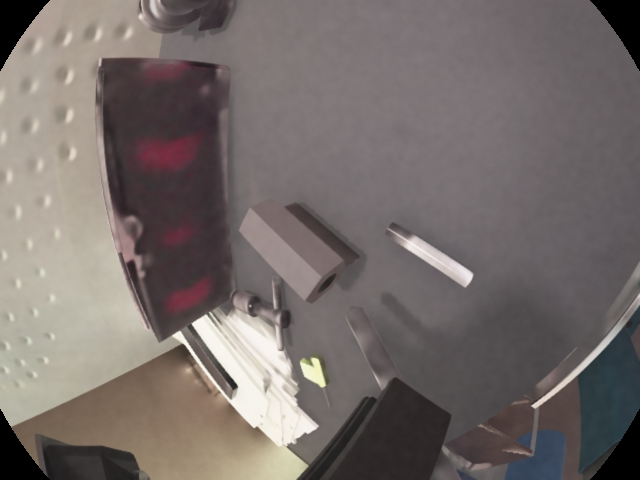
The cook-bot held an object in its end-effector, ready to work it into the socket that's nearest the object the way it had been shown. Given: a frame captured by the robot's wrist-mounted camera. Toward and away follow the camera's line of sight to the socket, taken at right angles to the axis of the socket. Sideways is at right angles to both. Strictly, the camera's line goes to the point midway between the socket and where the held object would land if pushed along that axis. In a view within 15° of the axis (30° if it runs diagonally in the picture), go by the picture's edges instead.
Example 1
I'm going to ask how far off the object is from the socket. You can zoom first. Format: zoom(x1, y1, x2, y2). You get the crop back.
zoom(290, 230, 430, 370)
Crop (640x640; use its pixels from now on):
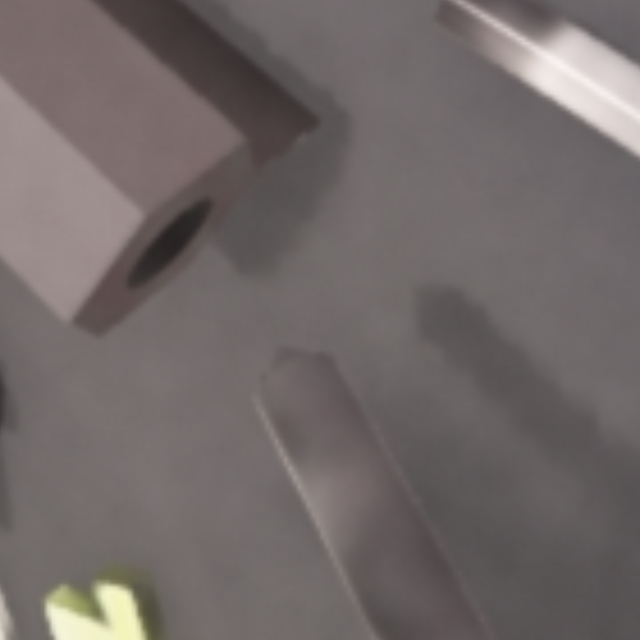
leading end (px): x=279, y=349
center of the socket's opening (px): x=169, y=244
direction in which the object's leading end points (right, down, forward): [-0.35, -0.64, 0.69]
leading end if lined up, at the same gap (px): x=283, y=351
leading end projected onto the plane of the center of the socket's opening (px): x=162, y=239

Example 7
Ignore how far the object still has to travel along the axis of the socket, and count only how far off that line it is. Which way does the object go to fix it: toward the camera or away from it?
Away from the camera, 3.5 mm.

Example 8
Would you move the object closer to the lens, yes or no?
No
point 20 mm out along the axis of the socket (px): x=328, y=392
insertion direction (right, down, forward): [-0.70, -0.62, 0.36]

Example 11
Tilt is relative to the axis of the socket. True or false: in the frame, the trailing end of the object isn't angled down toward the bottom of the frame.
False

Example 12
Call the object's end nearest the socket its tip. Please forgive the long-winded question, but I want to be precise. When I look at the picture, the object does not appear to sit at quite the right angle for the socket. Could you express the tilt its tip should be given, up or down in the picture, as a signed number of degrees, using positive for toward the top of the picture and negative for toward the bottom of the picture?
-17°
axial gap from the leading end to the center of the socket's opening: 14.4 mm
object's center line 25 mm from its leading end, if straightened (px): x=491, y=541

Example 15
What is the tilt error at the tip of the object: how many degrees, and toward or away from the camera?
22° away from the camera

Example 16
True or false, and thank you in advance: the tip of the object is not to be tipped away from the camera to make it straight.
True
